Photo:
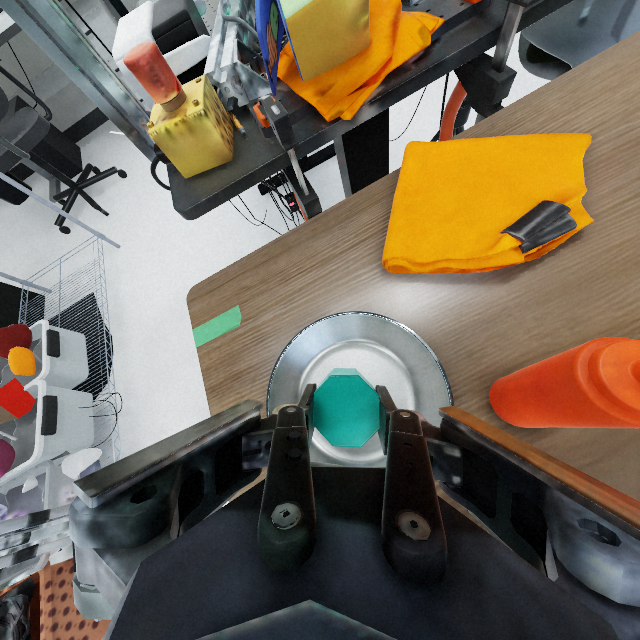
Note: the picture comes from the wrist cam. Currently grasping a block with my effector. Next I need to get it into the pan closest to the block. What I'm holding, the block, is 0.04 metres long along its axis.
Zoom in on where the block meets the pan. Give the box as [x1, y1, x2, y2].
[160, 230, 520, 590]
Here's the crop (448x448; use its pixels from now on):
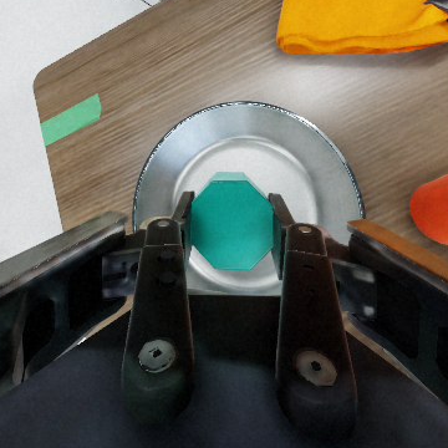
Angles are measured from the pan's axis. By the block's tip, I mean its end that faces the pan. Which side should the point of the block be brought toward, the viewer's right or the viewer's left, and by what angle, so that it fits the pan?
The viewer's right, 8°
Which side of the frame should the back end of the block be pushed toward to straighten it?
Left
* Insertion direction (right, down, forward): [0.26, 0.33, 0.91]
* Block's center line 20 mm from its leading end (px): [231, 213]
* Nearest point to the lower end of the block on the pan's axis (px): [235, 207]
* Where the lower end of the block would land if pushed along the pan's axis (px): [233, 205]
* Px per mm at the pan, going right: 1.7
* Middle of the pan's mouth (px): [237, 207]
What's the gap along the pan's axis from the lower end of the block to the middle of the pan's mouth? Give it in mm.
Can't tell exactly from nearly end-on: probably 0 to 16 mm. A look from the side would help.
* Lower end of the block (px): [231, 205]
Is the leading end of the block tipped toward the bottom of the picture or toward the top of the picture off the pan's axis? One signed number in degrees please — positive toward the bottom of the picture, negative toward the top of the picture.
-14
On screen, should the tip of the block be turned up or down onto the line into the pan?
down
